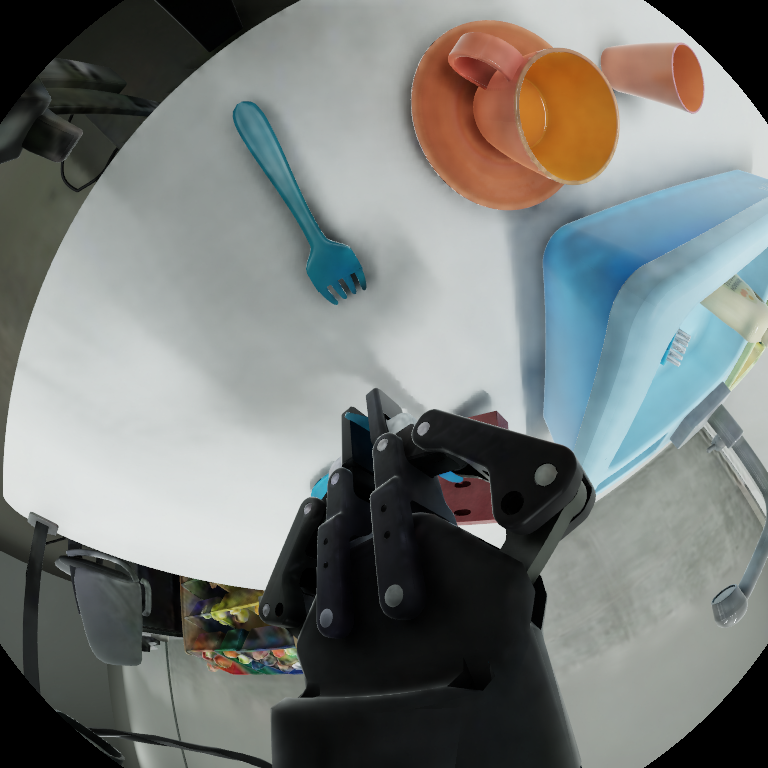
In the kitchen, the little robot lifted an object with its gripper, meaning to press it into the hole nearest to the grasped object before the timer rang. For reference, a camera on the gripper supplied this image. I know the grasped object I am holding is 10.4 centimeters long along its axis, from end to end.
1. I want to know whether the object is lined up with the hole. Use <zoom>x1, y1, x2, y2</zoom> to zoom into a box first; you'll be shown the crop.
<zoom>410, 430, 510, 530</zoom>
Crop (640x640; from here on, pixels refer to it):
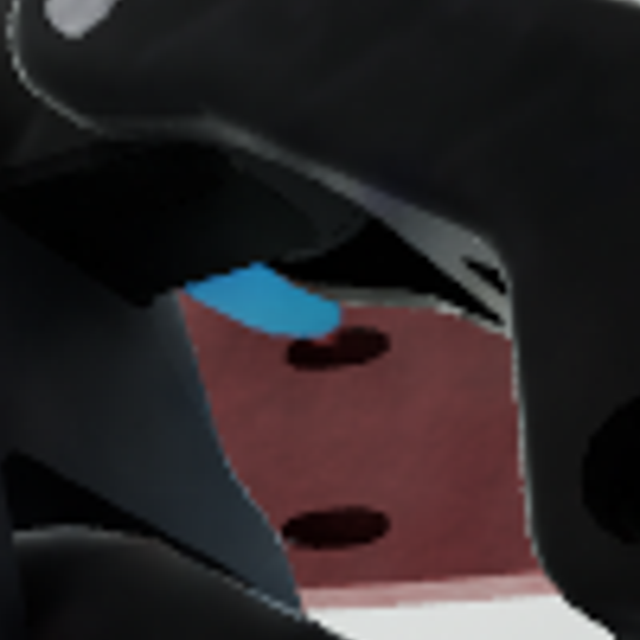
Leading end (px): (318, 327)
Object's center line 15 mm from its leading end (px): (250, 285)
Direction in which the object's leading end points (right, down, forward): [0.63, 0.51, 0.59]
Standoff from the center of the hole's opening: 9.8 mm
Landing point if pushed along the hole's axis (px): (357, 344)
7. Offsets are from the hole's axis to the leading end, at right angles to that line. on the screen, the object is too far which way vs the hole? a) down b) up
b
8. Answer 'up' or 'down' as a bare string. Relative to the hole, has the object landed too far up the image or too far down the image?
up
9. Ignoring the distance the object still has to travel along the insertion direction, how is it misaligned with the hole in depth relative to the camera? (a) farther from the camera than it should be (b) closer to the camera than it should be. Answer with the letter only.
b
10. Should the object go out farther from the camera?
Yes
